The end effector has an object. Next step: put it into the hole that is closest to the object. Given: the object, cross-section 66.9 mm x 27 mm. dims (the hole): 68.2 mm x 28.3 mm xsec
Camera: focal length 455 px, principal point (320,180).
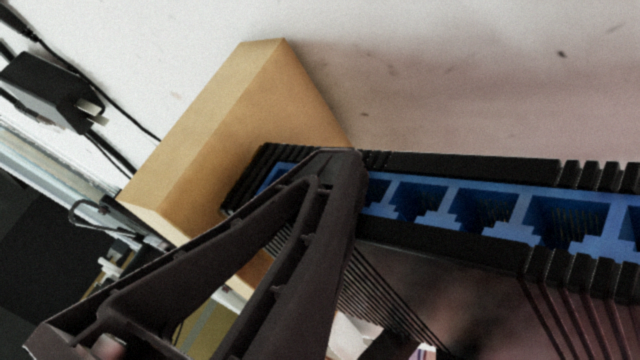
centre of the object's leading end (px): (299,232)
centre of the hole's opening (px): (291,231)
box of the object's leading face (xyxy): [214, 140, 361, 309]
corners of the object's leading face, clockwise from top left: (263,140), (361,250), (329,309), (214,208)
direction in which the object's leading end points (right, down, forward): [-0.69, -0.08, 0.71]
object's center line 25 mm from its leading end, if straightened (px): (357,247)
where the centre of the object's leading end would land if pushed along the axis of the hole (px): (281,227)
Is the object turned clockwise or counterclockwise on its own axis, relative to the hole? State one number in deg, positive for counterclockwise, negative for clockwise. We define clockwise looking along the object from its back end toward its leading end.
0
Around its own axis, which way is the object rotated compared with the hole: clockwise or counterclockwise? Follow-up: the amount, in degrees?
0°
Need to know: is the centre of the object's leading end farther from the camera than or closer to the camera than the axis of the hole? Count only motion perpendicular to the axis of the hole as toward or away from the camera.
closer
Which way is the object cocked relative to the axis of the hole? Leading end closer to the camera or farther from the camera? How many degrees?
6° farther
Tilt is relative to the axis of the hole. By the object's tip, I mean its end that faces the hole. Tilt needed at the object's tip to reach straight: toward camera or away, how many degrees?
Toward, 6°
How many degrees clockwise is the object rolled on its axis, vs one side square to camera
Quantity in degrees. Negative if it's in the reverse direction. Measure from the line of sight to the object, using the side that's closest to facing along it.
23
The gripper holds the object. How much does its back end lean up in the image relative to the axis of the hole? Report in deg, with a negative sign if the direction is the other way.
0
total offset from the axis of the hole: 5.8 mm
